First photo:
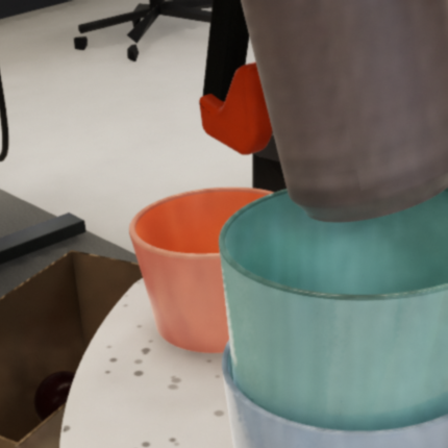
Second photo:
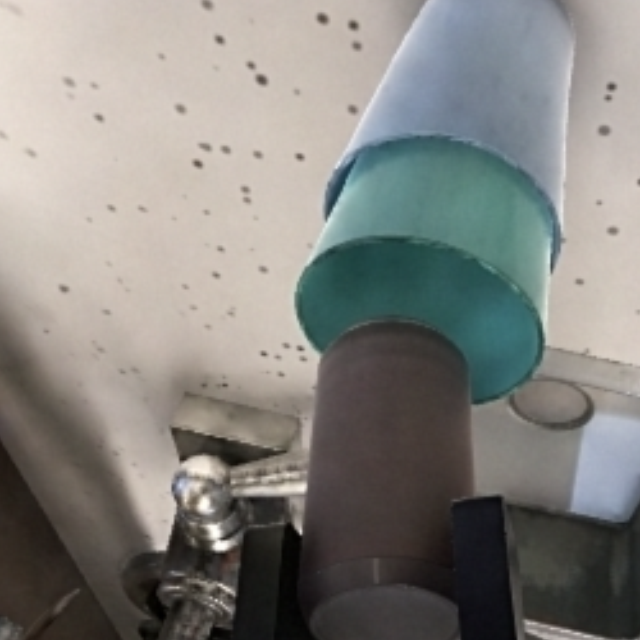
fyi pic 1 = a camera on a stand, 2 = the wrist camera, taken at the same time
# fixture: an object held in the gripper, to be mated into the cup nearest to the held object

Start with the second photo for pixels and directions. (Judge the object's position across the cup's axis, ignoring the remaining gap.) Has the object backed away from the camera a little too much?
Yes
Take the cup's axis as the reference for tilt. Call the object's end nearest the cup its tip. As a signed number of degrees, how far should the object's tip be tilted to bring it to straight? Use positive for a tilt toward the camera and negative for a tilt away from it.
+9.1°
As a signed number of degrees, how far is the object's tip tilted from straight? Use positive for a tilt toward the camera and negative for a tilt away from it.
-9.1°
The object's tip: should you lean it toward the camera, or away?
toward
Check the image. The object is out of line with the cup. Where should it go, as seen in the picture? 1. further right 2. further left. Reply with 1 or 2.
1
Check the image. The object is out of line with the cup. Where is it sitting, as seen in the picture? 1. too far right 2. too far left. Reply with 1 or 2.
2
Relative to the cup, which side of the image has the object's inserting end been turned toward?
Left
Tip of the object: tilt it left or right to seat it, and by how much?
Right by 10.6°
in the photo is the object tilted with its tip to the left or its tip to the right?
left
